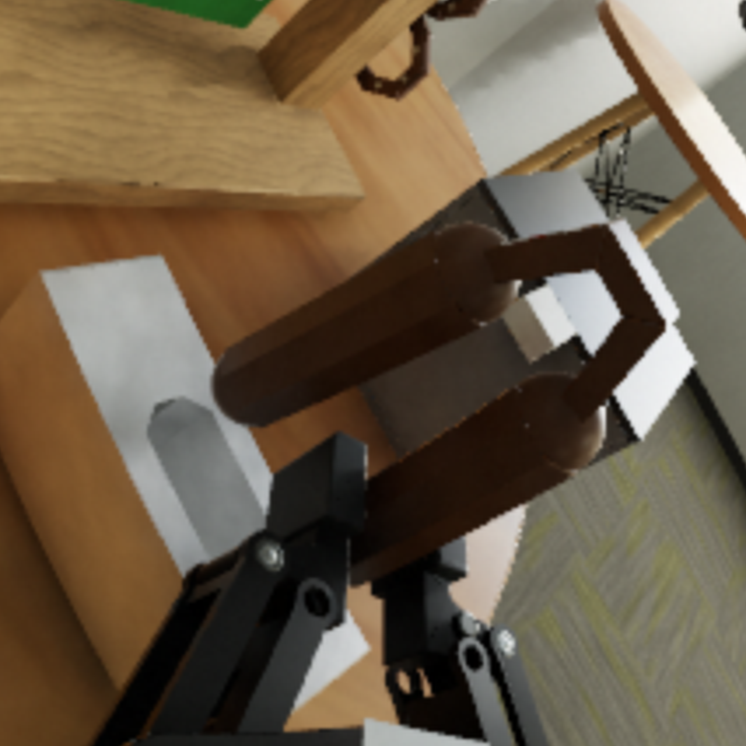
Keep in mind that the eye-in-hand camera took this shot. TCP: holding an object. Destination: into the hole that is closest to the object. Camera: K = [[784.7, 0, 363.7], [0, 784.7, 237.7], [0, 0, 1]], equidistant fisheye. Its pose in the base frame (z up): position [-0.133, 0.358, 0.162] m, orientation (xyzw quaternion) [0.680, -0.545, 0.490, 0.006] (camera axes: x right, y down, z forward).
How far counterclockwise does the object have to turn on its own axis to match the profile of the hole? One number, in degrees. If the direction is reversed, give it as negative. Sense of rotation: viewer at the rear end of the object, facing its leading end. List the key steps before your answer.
Across its leading end, its midline runs from (217, 380) to (324, 577)
Matched to the hole, that would run from (219, 379) to (322, 578)
So it's rolled about 2° counterclockwise
So: -2
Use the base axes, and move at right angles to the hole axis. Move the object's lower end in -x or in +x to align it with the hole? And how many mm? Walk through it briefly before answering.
Move down in the image ≈ 3.0 mm, along [-0.81, -0.58, 0.00]
Move away from the camera ≈ -7.8 mm, along [0.58, -0.81, 0.00]
x: 3.0 × -0.81 + -7.8 × 0.58 = -7.0 mm
So: 7.0 mm -x
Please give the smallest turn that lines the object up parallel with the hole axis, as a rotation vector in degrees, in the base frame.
[-2, 0, 0]
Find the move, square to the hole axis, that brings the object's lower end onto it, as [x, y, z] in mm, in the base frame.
[-7.1, 4.6, 0.0]
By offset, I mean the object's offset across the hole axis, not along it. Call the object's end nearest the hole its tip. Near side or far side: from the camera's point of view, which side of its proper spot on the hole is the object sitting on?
Far side
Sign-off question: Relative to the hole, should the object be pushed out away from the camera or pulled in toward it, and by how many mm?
In toward the camera, 7.8 mm
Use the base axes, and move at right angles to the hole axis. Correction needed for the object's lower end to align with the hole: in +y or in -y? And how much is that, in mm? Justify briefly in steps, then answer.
Move down in the image ≈ 3.0 mm, along [-0.81, -0.58, 0.00]
Move away from the camera ≈ -7.8 mm, along [0.58, -0.81, 0.00]
y: 3.0 × -0.58 + -7.8 × -0.81 = 4.6 mm
So: 4.6 mm +y
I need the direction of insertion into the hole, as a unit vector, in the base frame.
[0.00, 0.00, -1.00]
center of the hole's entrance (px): (229, 518)
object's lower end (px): (269, 479)
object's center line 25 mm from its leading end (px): (361, 431)
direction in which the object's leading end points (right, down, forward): [-0.70, 0.51, 0.50]
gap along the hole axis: 6.8 mm
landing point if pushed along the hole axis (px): (249, 490)
